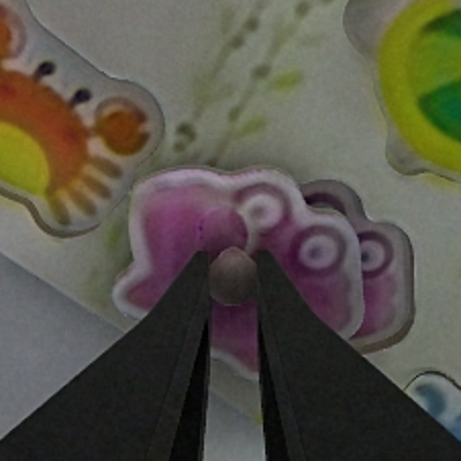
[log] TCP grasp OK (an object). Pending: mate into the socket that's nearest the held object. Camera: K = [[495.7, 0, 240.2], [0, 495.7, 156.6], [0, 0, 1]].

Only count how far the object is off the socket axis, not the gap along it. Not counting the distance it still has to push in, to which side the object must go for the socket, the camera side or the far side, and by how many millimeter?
To the far side, 8 mm.

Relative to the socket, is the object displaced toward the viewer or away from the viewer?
Toward the viewer

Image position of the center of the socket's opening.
(301, 277)

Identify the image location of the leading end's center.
(241, 266)

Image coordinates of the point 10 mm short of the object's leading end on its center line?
(242, 288)

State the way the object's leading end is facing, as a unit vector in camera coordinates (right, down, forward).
[-0.03, -0.29, 0.96]

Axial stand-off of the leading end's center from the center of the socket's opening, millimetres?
3 mm

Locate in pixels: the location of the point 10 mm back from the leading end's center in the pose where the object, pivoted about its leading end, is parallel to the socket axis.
(242, 288)

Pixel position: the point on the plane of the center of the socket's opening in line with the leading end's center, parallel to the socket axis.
(240, 259)

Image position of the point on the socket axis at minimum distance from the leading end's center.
(303, 284)
